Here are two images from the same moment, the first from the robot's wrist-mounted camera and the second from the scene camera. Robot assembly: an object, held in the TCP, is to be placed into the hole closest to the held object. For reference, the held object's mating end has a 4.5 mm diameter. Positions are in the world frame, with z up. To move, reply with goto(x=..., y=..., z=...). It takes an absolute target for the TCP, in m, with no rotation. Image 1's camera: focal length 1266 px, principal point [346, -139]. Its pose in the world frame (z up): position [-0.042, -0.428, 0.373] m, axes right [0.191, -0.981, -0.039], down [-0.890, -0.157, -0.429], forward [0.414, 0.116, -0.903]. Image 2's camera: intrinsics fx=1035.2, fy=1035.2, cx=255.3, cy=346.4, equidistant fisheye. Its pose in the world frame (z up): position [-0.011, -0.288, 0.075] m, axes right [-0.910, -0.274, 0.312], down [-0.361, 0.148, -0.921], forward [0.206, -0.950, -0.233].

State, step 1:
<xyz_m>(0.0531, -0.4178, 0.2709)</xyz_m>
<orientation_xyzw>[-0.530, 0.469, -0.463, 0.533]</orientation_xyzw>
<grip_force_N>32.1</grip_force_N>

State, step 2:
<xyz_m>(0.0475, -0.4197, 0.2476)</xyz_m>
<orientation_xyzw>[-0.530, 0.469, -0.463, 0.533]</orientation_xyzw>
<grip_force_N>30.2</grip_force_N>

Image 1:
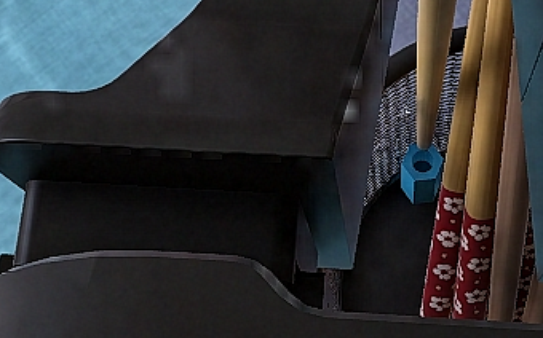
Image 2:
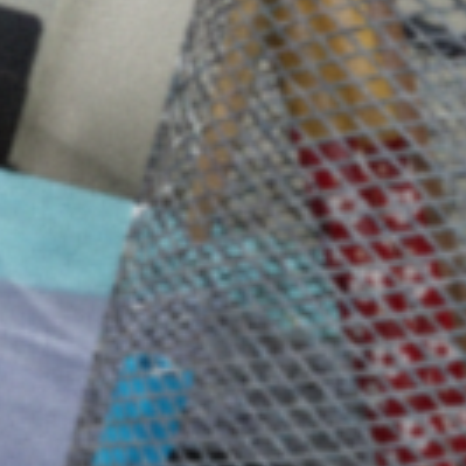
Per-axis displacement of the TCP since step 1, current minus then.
(-0.0056, -0.0019, -0.0233)
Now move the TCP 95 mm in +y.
goto(x=0.0475, y=-0.3247, z=0.2476)
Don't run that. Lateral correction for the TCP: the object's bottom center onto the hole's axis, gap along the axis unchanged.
goto(x=0.0470, y=-0.4197, z=0.2476)
